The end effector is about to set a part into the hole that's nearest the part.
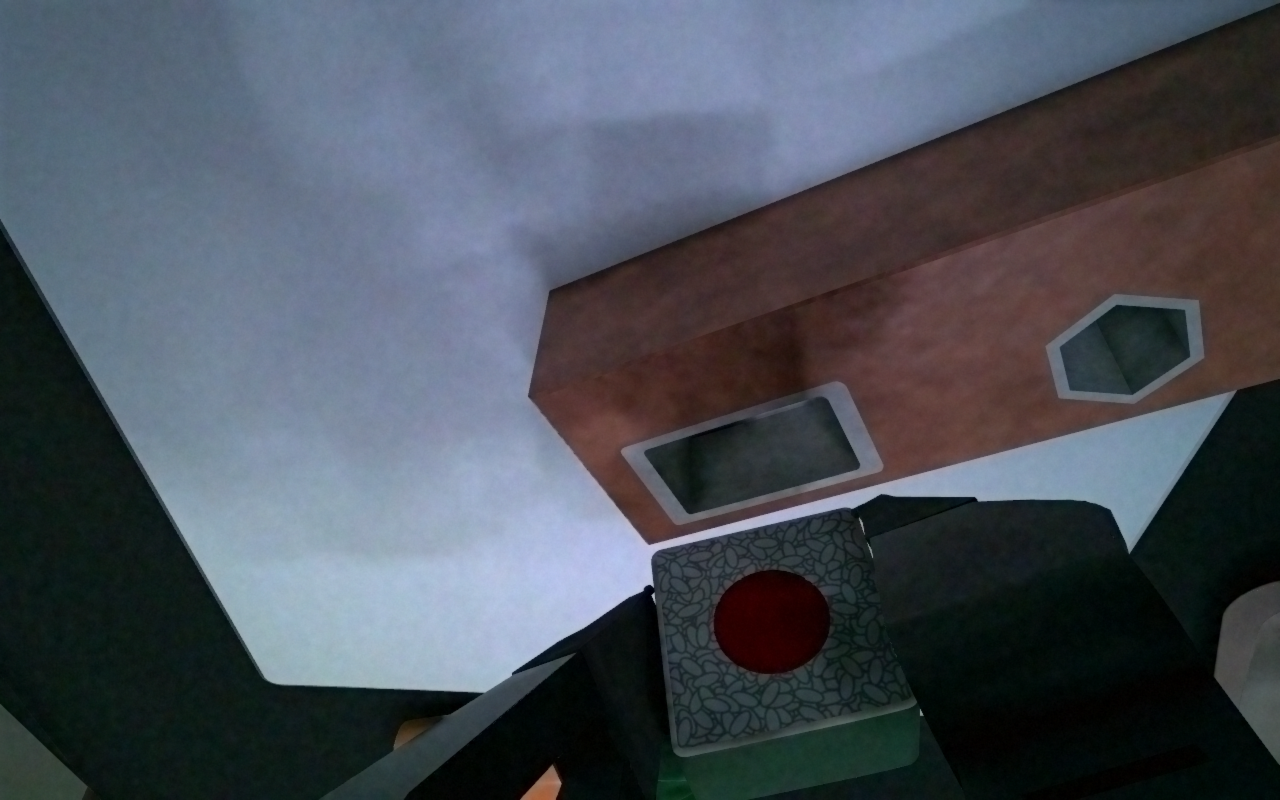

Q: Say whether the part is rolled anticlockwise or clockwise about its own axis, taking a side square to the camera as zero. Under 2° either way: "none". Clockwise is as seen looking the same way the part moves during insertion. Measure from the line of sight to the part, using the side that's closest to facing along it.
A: none

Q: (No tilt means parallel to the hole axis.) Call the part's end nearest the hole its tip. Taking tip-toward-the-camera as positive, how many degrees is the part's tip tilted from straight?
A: 2 degrees

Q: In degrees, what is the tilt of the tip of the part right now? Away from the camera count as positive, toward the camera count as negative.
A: -2°

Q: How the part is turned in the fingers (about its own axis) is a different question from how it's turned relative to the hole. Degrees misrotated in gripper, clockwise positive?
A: +16°

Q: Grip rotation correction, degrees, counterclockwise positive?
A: +16°

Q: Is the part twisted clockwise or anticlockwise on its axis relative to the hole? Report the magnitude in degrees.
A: 14° clockwise

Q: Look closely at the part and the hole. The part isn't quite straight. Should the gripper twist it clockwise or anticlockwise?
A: anticlockwise

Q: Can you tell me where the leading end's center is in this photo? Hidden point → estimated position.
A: (757, 557)

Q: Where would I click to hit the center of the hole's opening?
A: (751, 459)

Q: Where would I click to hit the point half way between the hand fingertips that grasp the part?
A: (758, 566)

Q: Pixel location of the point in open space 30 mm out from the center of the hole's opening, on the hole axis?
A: (758, 585)

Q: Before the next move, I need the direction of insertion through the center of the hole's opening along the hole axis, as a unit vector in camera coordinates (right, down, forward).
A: [0.05, -0.70, 0.71]

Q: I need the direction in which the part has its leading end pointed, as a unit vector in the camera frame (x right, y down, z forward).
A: [-0.12, -0.70, 0.70]

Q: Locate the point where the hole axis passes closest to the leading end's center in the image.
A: (757, 557)

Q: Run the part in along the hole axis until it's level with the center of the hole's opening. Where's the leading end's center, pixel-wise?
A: (752, 459)
